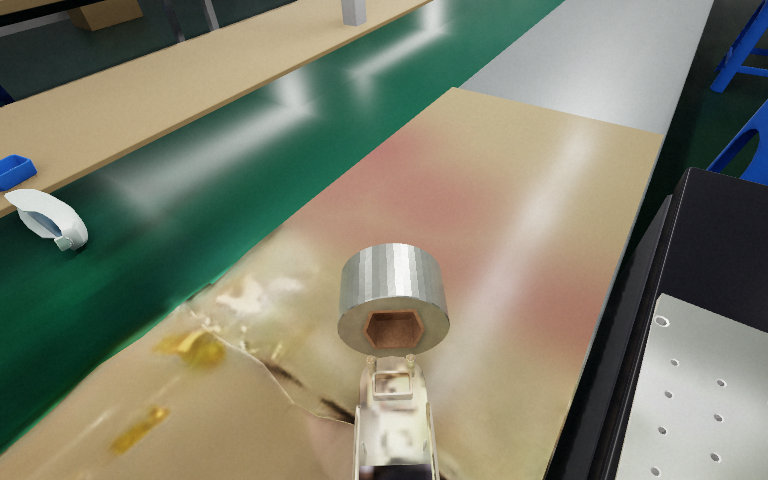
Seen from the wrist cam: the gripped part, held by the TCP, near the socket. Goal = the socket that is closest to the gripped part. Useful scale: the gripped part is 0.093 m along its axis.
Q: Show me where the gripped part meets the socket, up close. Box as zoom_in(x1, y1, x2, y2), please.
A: zoom_in(190, 130, 540, 480)
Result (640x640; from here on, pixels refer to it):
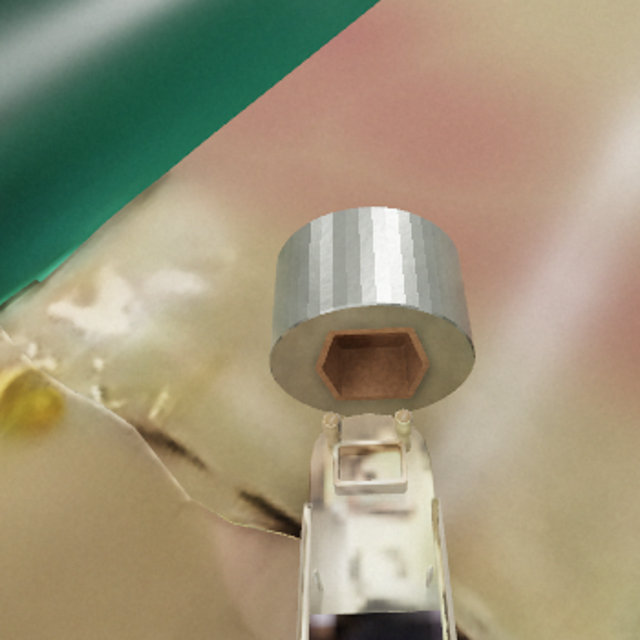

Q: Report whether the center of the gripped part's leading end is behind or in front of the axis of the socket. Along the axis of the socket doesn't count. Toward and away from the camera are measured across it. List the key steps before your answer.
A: Leading end at [368, 415], socket at [372, 366]
Gap along the axis ≈ 27.5 mm
Pushed straight in, it lands at [364, 322]
Its miss has a component of 44.0 px toward the viewer
Scale that way ≈ 2.0 px/mm
Offset = 44.0 / 2.0 = 22.0 mm
Final answer: in front

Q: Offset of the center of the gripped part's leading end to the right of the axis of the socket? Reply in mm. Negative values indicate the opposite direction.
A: -1.6

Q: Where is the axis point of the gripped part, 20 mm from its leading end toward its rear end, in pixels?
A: [371, 498]

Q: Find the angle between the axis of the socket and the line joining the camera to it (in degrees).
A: 58

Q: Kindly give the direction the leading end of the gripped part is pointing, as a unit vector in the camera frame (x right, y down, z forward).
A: [-0.02, -0.72, 0.69]

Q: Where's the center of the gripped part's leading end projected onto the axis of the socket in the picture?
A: [376, 456]
